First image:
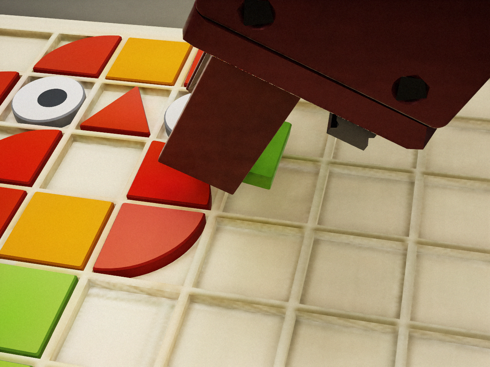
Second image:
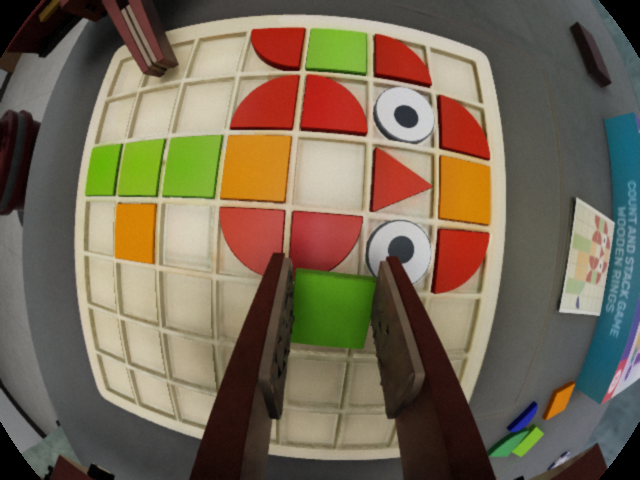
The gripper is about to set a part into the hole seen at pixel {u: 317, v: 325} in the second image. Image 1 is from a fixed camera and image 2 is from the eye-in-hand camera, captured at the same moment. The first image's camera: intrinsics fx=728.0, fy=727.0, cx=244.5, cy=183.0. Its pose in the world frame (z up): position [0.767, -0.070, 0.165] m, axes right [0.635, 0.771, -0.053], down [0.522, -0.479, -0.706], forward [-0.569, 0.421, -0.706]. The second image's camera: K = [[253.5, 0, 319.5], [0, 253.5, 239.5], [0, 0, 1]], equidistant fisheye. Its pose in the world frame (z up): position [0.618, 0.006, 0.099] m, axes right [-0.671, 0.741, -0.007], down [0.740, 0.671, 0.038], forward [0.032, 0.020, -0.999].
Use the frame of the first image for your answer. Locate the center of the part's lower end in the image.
(238, 149)
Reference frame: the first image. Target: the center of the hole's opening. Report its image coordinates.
(271, 186)
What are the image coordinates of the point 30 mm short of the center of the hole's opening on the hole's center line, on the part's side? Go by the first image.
(268, 110)
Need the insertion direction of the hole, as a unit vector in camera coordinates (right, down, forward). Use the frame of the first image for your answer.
[0.05, 0.71, 0.71]
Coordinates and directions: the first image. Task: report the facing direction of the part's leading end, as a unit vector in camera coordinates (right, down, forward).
[-0.11, 0.69, 0.72]
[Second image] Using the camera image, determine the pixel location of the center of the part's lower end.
(331, 308)
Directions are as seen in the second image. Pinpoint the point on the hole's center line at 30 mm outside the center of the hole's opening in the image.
(316, 363)
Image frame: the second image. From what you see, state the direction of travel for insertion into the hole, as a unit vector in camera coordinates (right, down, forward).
[0.01, -0.04, 1.00]
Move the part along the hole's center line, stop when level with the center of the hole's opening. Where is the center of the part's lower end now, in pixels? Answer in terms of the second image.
(330, 300)
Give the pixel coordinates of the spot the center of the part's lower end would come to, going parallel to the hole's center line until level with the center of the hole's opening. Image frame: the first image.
(240, 173)
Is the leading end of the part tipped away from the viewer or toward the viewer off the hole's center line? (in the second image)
toward
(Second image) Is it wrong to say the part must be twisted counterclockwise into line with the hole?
No
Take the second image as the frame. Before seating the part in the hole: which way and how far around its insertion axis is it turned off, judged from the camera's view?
clockwise 2°
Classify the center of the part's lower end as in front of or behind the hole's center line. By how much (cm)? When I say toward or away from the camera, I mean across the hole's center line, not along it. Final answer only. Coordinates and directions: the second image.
in front, 1.0 cm
